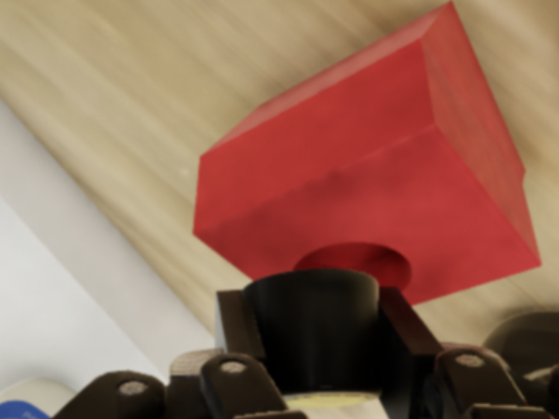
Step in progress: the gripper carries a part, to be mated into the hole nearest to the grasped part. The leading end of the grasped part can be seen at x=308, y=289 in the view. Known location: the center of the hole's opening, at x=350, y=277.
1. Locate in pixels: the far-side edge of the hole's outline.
x=350, y=307
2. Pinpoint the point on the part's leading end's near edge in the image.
x=306, y=268
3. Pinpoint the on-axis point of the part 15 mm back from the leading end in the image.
x=313, y=351
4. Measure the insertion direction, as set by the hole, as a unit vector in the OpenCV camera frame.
[0.09, -0.82, 0.56]
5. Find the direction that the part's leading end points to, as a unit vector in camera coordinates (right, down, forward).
[-0.03, -0.95, 0.32]
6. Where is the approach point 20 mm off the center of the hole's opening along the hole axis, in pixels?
x=354, y=336
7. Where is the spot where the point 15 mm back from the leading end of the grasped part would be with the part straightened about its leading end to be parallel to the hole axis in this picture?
x=309, y=345
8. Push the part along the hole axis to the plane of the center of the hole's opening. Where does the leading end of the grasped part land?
x=306, y=201
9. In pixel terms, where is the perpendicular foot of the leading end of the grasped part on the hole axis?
x=355, y=359
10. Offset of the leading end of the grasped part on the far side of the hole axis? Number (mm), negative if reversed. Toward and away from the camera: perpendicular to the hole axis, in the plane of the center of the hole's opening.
-36
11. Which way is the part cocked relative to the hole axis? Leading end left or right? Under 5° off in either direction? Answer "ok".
ok
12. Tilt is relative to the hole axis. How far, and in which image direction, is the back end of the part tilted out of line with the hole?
3° to the right
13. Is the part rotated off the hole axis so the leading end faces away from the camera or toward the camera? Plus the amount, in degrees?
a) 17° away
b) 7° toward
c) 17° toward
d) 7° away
c
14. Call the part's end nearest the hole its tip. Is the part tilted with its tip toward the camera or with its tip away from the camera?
It's tilted 17° with its tip toward the camera.
